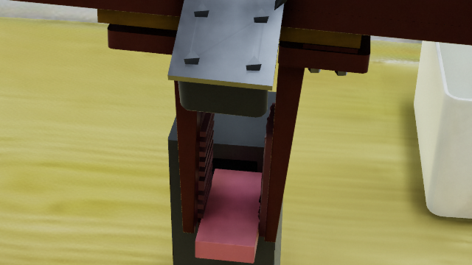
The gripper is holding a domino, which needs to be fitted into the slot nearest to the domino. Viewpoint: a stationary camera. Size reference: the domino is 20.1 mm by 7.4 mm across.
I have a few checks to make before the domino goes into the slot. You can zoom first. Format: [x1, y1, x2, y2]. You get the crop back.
[180, 115, 330, 265]
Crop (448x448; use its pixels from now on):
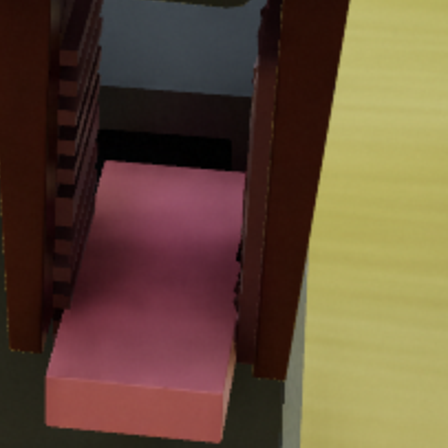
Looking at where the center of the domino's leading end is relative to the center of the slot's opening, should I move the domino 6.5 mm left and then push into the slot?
Yes. It's already straight, so go ahead.
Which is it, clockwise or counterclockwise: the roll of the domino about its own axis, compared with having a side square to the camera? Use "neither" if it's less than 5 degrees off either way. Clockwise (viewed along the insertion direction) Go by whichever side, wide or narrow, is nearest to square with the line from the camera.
Counterclockwise
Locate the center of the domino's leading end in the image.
(183, 190)
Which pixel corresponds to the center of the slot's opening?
(134, 169)
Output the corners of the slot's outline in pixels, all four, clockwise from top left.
(38, 123), (232, 139), (230, 215), (40, 200)
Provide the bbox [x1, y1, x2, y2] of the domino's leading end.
[104, 159, 262, 221]
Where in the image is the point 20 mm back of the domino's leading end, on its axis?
(162, 281)
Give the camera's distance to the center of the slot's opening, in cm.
34.1 cm
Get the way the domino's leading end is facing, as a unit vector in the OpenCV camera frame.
[0.13, -0.51, 0.85]
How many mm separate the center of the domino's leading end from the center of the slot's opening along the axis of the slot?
0.6 mm
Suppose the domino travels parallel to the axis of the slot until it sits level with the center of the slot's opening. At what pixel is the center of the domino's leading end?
(183, 187)
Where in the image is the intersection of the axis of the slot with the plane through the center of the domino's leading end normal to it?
(134, 172)
